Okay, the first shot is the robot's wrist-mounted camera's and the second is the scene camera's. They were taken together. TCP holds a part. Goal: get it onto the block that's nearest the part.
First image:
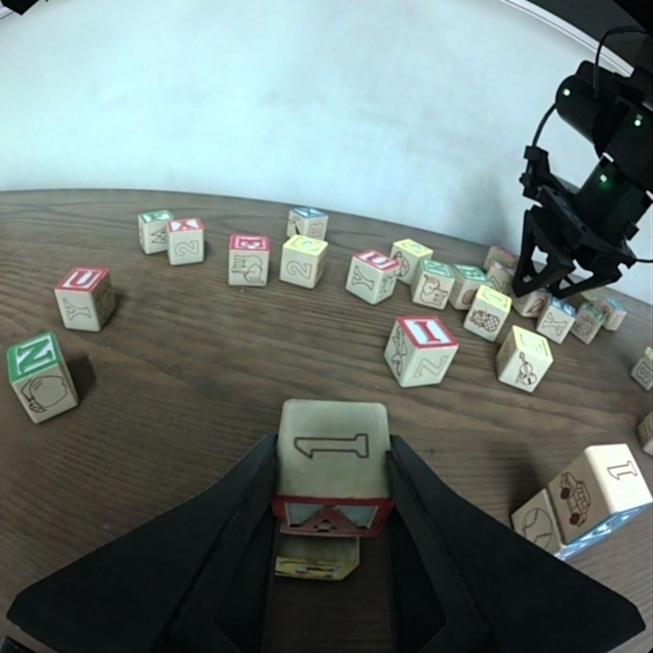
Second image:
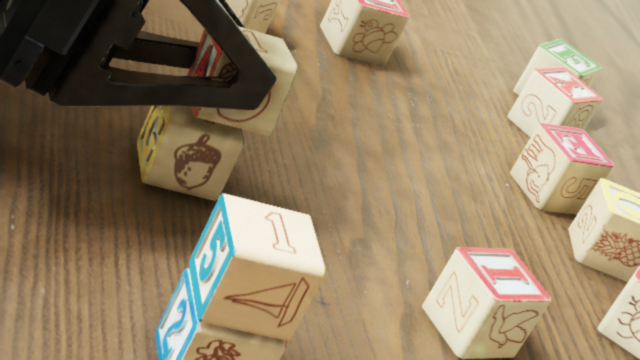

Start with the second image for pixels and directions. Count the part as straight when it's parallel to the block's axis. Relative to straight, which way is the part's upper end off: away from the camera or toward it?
Its upper end is off away from the camera.
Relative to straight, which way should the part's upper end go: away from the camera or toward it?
Its upper end should go toward the camera.
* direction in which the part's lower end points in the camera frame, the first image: [-0.04, 0.80, 0.60]
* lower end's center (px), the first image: (329, 493)
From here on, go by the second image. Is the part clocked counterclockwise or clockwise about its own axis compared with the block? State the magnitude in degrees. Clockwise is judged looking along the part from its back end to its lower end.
0°
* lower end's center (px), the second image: (226, 112)
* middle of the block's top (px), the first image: (314, 516)
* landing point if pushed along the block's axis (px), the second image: (222, 120)
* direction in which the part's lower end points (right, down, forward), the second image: [-0.36, 0.85, 0.37]
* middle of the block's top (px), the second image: (203, 110)
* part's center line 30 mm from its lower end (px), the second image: (253, 41)
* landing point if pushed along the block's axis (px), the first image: (327, 498)
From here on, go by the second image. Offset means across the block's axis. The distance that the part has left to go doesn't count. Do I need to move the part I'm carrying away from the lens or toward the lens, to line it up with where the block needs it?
I need to move it away from the lens.
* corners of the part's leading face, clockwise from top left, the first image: (289, 452), (371, 456), (375, 537), (280, 533)
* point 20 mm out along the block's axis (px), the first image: (325, 491)
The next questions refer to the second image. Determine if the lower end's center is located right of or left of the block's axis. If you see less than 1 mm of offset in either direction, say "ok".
right
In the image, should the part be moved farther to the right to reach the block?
No
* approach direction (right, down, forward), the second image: [-0.40, 0.78, 0.48]
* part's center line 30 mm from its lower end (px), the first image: (334, 445)
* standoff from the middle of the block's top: 4.1 mm
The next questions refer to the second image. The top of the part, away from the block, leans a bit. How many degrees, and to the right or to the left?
3° to the left
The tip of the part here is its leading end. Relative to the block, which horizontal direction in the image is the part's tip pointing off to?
Right
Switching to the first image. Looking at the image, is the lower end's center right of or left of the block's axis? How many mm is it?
right, 1.5 mm
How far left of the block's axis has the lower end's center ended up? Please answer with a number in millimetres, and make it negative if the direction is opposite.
-1.5
